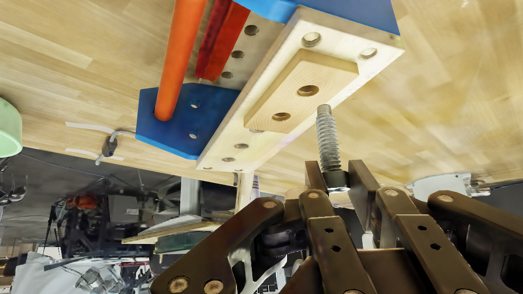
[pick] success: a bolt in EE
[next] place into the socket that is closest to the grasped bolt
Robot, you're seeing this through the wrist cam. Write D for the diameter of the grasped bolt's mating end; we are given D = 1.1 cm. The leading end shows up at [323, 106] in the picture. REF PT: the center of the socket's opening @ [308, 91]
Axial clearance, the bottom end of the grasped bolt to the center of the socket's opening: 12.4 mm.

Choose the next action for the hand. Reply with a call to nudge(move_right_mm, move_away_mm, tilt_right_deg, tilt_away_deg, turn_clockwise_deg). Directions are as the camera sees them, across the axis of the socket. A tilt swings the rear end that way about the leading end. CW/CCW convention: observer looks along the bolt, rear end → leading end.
nudge(-8.0, 0.4, 1, -3, 0)
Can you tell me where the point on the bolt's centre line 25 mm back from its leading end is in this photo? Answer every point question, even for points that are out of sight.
[328, 146]
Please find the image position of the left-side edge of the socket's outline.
[297, 93]
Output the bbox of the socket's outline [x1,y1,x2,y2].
[297, 85, 319, 96]
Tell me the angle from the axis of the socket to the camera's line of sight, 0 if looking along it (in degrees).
59.2
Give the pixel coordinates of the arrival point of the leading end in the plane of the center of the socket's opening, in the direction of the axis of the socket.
[321, 88]
